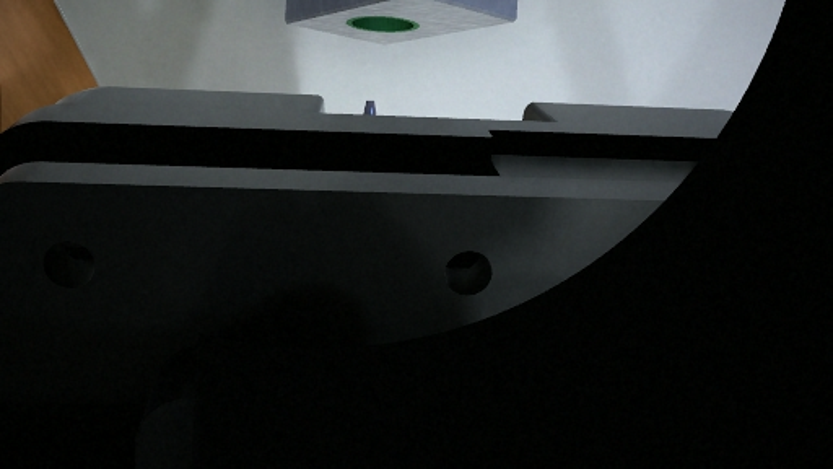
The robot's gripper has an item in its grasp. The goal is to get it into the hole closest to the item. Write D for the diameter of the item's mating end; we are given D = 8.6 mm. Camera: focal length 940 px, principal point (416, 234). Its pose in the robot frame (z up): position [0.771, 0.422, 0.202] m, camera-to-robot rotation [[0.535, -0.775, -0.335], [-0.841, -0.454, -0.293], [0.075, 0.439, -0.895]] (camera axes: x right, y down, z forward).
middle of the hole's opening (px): (382, 24)
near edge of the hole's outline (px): (383, 17)
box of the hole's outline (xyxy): [351, 17, 413, 31]
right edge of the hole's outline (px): (414, 26)
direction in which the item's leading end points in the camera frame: [0.03, -1.00, -0.07]
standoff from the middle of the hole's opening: 13.6 mm
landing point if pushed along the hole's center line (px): (373, 21)
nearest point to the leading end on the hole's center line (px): (379, 102)

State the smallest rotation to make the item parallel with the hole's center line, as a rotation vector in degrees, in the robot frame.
[-2, 3, -1]

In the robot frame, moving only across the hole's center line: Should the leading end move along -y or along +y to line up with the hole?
-y

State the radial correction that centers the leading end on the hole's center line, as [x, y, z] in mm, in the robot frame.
[0.1, -1.9, -1.6]

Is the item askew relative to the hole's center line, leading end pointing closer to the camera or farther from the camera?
closer
